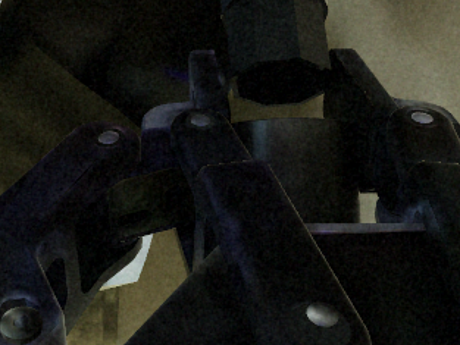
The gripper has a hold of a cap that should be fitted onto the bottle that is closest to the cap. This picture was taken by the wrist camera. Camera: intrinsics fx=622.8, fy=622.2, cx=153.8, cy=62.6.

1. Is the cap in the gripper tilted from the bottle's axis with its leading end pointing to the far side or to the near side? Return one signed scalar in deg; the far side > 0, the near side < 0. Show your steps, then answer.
If it were straight, the cap would be seen about 65° from end-on
It's seen about 82° from end-on
Its rear end leans 82 - 65 = 17° to the far side, so its leading end points to the near side
So: -17
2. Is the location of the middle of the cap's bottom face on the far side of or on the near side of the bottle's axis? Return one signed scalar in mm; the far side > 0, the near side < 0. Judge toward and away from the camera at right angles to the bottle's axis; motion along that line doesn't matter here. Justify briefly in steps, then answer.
Leading end at (285, 127), bottle at (280, 84)
Gap along the axis ≈ 12.6 mm
Pushed straight on, it lands at (280, 82)
Its miss has a component of 1.8 px to the near side
Scale that way ≈ 1.87 px/mm
Offset = 1.8 / 1.87 = 1.0 mm
So: -1.0
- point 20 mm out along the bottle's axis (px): (287, 157)
